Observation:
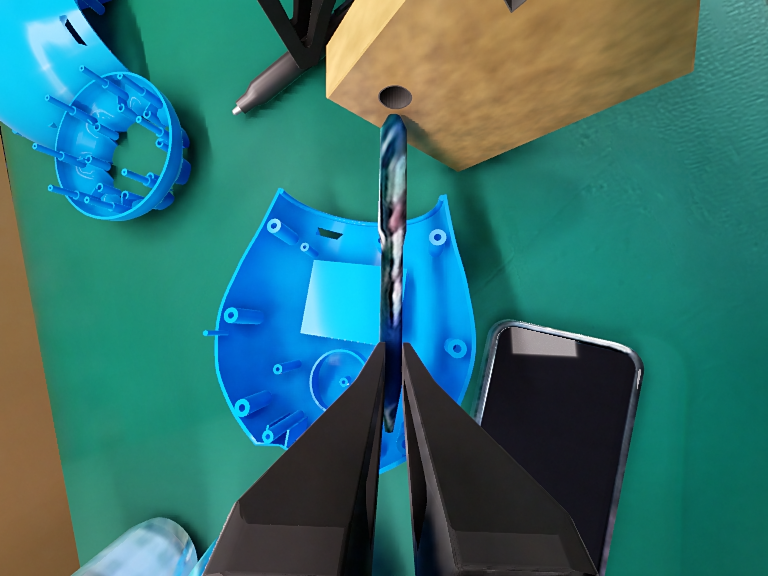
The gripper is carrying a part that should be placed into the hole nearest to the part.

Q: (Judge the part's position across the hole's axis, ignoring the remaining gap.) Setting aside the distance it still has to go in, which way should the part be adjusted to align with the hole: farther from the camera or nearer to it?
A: Nearer
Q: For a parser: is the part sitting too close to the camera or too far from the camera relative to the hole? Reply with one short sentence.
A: It is too far from the camera.
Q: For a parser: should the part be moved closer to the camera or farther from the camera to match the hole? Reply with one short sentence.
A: It should be moved closer to the camera.
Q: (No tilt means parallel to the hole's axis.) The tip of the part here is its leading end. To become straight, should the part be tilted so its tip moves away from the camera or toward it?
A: It should be tilted so its tip moves away from the camera.
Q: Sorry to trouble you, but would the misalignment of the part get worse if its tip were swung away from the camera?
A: No
